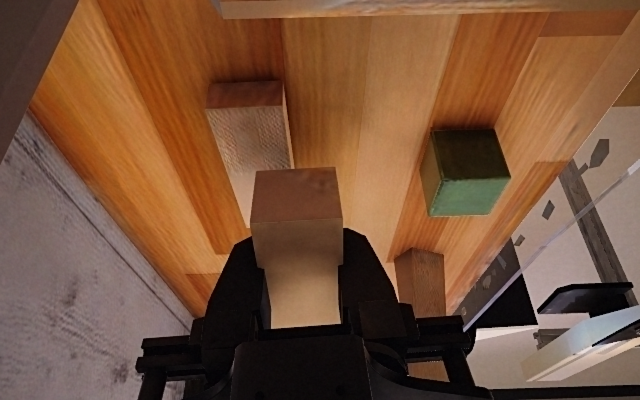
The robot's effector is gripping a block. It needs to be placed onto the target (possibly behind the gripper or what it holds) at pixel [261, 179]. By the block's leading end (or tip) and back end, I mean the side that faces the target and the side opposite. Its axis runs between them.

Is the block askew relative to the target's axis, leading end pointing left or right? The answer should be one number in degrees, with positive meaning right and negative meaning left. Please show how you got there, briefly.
Leading end at x=301, y=229
20 mm back along its center line: x=301, y=266
If it were straight, that would be at x=301, y=275
The difference has a component of 0.4 px left
At about 2.64 px/mm, that's 0.4 / 2.64 = 0.2 mm
Its back end leans asin(0.2 / 20) = 1° that way, so its leading end points right
So: +1

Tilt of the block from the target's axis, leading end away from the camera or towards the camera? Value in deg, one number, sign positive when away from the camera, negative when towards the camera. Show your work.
If it were straight, the block would be seen about 61° from end-on
It's seen about 42° from end-on
Its back end leans 61 - 42 = 19° towards the camera, so its leading end points away from the camera
So: +19

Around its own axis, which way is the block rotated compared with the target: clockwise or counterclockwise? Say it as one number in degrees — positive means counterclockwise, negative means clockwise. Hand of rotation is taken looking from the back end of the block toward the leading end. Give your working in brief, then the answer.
Across its leading end, its midline runs from x=265, y=231 to x=336, y=227
Matched to the target, that would run from x=265, y=232 to x=336, y=227
So it's rolled about 0°
So: 0

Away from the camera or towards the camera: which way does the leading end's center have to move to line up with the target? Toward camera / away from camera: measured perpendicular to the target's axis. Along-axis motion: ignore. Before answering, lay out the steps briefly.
Leading end at x=301, y=229, target at x=261, y=179
Gap along the axis ≈ 30.0 mm
Pushed straight on, it lands at x=300, y=171
Its miss has a component of 9.7 px towards the camera
Scale that way ≈ 1.31 px/mm
Offset = 9.7 / 1.31 = 7.4 mm
So: Away

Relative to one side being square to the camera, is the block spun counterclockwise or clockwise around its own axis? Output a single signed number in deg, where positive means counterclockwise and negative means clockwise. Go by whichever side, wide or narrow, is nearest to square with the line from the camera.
+3

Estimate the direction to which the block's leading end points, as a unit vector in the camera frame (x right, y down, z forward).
[-0.05, -0.62, 0.78]

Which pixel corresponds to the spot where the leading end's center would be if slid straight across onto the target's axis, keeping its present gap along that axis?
x=257, y=237
